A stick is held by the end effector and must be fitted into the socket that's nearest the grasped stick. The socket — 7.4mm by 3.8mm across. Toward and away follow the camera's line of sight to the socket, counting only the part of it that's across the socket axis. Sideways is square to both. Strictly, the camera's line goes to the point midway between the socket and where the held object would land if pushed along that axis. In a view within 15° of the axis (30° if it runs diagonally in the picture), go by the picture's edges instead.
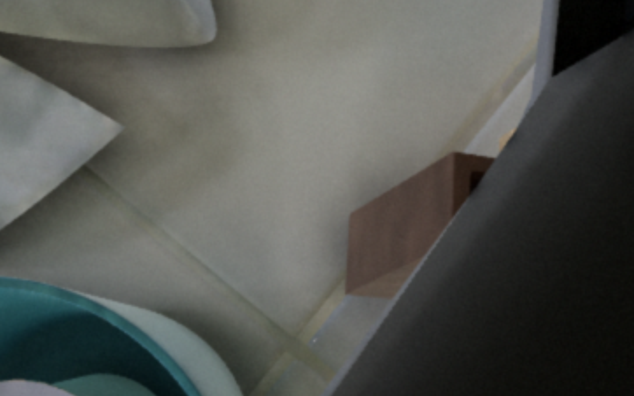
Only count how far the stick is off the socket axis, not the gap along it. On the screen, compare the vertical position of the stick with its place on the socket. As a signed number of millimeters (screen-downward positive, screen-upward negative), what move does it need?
+4.6 mm

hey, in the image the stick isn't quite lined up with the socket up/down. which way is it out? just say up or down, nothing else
up

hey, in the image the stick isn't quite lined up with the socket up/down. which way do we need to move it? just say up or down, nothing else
down

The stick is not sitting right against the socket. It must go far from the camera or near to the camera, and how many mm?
Near to the camera, by 4.6 mm.
